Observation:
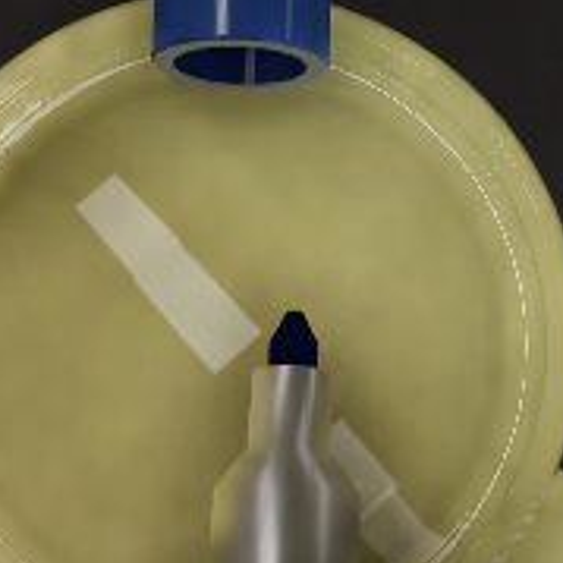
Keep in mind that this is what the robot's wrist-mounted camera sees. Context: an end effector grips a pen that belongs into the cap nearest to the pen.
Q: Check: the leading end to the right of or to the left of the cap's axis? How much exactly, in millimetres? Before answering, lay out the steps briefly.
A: Leading end at (295, 309), cap at (239, 66)
Gap along the axis ≈ 23.4 mm
Pushed straight in, it lands at (301, 68)
Its miss has a component of 61.7 px to the right
Scale that way ≈ 10.2 px/mm
Offset = 61.7 / 10.2 = 6.0 mm
=> right, 6.0 mm

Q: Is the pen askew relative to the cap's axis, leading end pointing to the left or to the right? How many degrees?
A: right, 1 degree

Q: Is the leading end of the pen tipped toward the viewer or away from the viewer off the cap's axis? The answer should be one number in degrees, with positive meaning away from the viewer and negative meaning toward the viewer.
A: 18

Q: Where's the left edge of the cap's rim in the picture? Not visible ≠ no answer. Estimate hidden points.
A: (172, 64)

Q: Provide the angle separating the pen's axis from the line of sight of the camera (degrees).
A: 72 degrees

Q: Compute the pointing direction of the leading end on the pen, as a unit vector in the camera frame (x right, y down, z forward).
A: [0.06, -0.89, 0.45]
